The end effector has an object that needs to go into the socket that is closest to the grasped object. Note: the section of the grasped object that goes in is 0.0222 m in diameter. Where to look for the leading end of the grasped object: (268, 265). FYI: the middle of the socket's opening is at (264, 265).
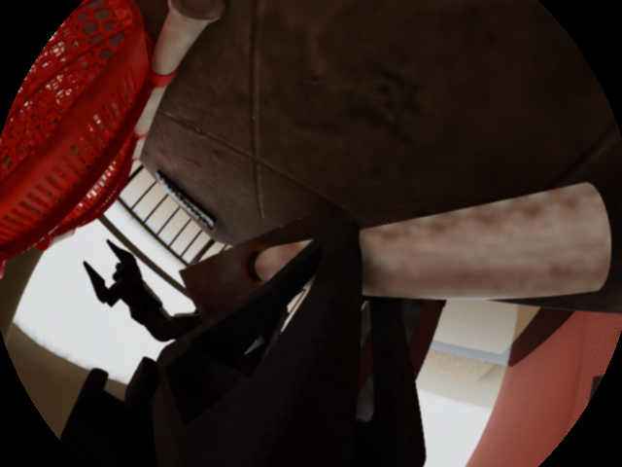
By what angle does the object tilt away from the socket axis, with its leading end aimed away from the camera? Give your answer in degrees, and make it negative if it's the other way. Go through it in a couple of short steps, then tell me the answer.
If it were straight, the object would be seen about 21° from end-on
It's seen about 27° from end-on
Its rear end leans 27 - 21 = 6° away from the camera, so its leading end points towards the camera
So: -6
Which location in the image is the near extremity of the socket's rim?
(245, 265)
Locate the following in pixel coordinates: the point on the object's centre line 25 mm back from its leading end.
(290, 265)
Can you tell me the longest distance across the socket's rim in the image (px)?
38
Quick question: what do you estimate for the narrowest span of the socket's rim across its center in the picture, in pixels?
36
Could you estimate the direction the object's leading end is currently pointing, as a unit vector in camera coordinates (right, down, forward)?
[-0.61, 0.13, 0.78]
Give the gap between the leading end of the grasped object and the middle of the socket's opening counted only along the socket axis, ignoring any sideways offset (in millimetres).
2.7
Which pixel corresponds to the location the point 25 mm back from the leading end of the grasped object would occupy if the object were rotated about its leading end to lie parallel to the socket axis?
(286, 265)
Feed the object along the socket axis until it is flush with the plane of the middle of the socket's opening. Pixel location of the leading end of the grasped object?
(266, 266)
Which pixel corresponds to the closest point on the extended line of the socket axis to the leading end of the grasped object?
(265, 265)
